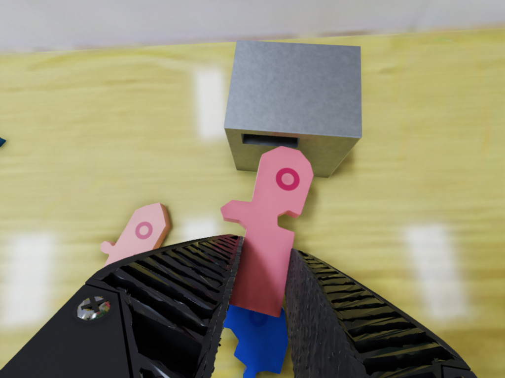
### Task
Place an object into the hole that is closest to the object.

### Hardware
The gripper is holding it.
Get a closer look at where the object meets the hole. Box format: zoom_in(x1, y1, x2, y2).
zoom_in(110, 50, 410, 350)
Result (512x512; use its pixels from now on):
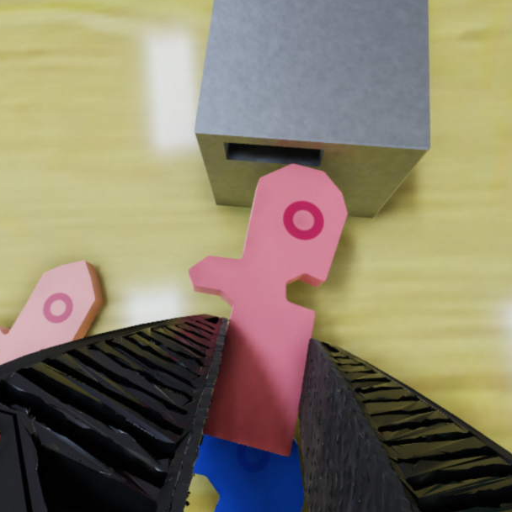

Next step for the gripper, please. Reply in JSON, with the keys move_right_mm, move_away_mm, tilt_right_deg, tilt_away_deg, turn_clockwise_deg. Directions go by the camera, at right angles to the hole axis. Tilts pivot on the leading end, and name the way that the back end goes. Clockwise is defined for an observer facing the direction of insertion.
{"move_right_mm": -9.0, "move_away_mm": -0.5, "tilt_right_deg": 9, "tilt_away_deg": 4, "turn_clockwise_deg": -8}
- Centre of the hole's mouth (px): (273, 154)
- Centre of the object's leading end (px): (306, 173)
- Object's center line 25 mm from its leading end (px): (284, 263)
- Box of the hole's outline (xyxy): [223, 142, 324, 166]
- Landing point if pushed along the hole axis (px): (307, 157)
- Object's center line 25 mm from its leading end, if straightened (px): (299, 267)
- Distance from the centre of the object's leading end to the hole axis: 9.0 mm
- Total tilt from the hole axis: 9.6°
